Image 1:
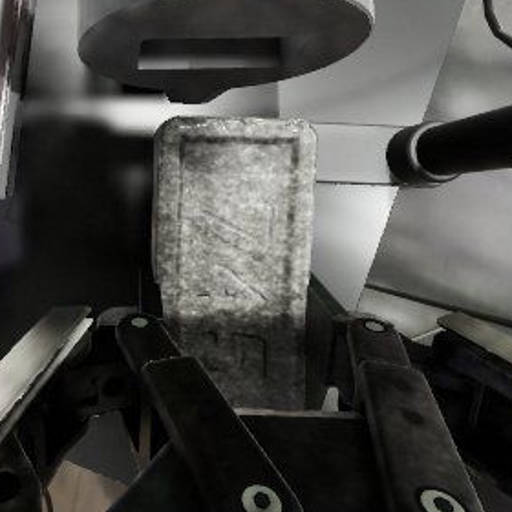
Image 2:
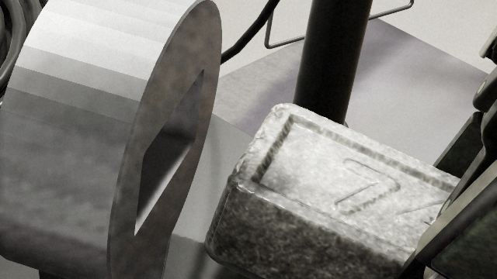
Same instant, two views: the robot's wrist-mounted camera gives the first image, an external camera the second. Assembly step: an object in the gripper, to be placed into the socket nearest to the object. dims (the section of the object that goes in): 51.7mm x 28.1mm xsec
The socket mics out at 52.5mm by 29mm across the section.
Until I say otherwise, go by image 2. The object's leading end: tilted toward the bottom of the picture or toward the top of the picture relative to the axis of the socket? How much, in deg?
Up, 7°
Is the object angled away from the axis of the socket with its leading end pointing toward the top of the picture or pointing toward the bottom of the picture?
Up
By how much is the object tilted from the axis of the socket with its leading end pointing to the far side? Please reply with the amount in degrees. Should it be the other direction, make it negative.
-4
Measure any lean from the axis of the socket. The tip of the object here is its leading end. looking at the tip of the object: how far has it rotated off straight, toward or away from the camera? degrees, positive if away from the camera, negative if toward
-4°
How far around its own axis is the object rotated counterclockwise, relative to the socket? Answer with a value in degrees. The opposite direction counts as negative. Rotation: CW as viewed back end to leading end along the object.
1
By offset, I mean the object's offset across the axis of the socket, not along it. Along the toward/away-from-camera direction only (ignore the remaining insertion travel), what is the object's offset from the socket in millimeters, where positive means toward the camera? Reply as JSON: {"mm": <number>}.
{"mm": -7}
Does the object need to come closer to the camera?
Yes.
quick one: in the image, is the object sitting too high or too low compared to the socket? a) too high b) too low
b
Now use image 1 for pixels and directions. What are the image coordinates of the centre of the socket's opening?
[217, 54]
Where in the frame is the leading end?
[230, 116]
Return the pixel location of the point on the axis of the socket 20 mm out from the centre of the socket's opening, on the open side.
[218, 113]
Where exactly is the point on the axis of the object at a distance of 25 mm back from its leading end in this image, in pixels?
[227, 189]
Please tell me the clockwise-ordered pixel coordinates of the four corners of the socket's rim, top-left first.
[139, 39], [313, 36], [281, 67], [137, 69]
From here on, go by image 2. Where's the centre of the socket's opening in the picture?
[171, 147]
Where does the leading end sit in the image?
[236, 171]
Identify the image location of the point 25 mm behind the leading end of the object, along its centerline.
[312, 205]
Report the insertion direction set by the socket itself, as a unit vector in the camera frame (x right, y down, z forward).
[-0.95, -0.28, 0.16]
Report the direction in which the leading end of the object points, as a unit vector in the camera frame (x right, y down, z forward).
[-0.91, -0.40, 0.10]
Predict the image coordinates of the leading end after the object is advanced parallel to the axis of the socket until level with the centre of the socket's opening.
[175, 152]
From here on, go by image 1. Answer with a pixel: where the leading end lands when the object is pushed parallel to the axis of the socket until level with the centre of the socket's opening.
[228, 59]
